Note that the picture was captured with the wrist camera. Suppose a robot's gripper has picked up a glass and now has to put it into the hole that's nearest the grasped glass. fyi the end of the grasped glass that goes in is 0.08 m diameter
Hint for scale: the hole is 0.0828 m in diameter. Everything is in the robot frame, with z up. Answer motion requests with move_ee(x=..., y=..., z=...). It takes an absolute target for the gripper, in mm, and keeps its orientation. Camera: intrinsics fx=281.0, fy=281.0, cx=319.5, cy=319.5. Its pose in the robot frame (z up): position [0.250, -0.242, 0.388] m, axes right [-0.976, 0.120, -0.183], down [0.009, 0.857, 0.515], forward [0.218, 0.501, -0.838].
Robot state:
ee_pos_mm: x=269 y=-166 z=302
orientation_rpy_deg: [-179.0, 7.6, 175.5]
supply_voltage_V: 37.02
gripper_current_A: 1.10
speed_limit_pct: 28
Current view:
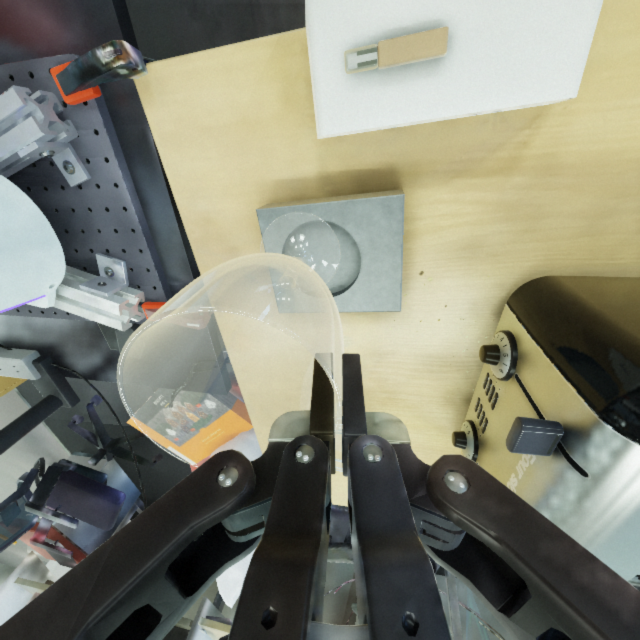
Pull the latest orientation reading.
[-179.0, 7.6, 175.5]
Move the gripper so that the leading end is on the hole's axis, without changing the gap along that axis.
move_ee(x=251, y=-154, z=302)
